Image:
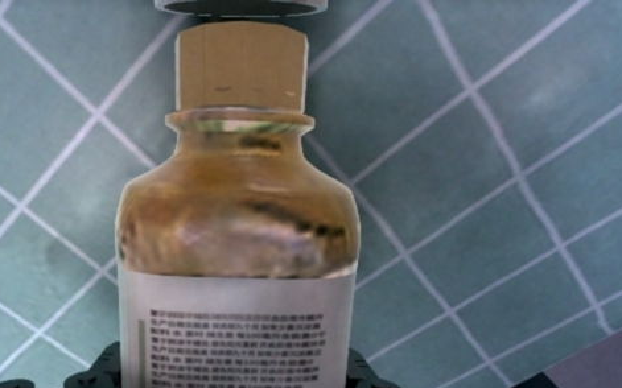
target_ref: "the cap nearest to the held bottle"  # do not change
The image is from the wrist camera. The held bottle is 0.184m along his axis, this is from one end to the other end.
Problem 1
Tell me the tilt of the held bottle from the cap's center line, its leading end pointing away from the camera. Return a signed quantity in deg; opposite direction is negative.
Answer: 13
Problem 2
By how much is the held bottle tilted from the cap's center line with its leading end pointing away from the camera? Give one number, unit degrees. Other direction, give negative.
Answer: 13
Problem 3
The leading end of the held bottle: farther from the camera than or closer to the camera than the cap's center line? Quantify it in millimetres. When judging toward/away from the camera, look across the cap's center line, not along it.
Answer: Unclear from this view: somewhere between 5.0 mm farther and 18.0 mm farther. I'd look again from closer, or from another side.
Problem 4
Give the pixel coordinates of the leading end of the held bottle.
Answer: (241, 43)
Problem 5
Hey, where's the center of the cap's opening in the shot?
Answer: (240, 9)
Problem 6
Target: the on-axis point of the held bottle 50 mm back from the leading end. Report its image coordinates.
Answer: (236, 227)
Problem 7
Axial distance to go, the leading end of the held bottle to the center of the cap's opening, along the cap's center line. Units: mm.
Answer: 7.0 mm
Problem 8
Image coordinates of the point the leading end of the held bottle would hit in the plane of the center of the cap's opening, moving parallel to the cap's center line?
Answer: (242, 12)
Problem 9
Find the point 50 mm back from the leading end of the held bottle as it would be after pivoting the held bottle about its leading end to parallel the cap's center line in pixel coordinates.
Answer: (237, 217)
